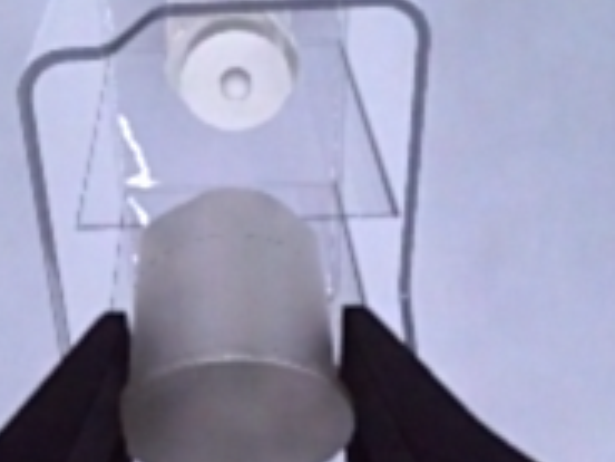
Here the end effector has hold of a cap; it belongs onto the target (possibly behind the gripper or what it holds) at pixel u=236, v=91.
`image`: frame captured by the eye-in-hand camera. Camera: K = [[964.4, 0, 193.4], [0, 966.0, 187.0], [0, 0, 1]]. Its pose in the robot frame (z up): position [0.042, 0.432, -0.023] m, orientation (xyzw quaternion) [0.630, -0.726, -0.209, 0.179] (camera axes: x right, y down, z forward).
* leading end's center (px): [228, 253]
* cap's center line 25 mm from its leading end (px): [234, 420]
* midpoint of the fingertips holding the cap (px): [235, 345]
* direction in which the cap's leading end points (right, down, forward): [0.00, -0.70, 0.72]
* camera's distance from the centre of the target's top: 16.7 cm
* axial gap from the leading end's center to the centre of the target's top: 47 mm
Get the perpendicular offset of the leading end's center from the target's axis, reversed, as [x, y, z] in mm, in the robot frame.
[0.0, -2.5, 0.0]
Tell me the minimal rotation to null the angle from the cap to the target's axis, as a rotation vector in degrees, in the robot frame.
[2, 12, 0]
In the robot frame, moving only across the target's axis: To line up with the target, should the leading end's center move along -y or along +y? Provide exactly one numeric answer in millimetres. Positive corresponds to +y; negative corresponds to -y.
-3
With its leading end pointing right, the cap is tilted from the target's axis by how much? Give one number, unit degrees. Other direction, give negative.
1
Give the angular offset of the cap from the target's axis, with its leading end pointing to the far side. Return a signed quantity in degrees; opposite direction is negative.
-12
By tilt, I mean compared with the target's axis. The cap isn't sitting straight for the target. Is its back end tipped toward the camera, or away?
Away
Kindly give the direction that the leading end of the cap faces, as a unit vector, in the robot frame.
[0.21, -0.03, -0.98]
